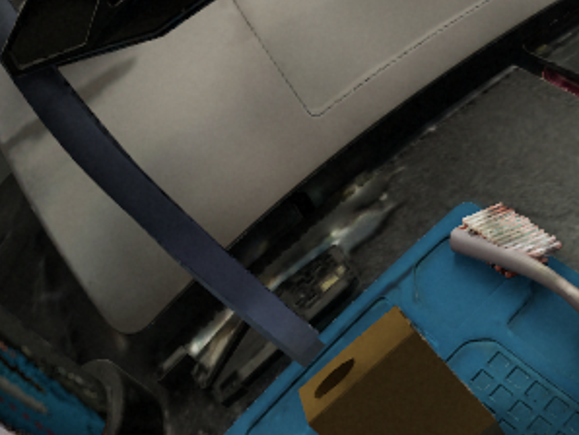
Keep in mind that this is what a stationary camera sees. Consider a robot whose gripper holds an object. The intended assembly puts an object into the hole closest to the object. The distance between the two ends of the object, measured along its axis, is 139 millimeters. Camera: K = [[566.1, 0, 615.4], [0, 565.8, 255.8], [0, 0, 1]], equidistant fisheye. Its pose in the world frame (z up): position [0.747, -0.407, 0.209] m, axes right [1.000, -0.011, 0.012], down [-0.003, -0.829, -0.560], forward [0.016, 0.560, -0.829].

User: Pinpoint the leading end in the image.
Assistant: [314, 355]

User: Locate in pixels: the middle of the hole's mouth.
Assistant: [334, 378]

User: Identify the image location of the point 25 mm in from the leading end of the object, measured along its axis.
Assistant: [238, 290]

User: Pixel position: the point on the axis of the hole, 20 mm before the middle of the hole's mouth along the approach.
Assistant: [281, 324]

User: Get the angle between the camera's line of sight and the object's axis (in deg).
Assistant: 62

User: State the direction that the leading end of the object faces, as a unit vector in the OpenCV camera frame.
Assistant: [0.39, 0.64, 0.66]

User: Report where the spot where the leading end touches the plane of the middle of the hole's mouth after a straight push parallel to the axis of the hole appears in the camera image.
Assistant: [339, 380]

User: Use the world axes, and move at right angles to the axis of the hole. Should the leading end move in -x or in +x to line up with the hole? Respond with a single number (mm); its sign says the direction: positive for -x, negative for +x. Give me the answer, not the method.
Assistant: 2.3

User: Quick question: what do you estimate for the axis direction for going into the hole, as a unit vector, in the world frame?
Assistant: [0.38, -0.28, -0.88]

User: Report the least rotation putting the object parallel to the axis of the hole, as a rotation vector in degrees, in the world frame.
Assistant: [-6, 1, -3]

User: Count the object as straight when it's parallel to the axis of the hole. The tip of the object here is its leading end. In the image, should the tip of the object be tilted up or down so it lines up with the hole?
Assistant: down

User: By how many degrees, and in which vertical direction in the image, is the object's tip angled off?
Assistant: 6° up

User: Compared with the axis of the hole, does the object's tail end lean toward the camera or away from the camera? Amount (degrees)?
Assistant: 3° toward

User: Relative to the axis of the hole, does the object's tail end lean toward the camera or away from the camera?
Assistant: Toward

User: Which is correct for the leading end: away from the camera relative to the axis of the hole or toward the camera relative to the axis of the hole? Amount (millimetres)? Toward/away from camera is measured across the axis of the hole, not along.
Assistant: 2.7 mm toward

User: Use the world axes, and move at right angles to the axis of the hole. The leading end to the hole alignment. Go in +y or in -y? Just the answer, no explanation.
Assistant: +y

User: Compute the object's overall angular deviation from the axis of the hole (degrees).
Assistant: 6
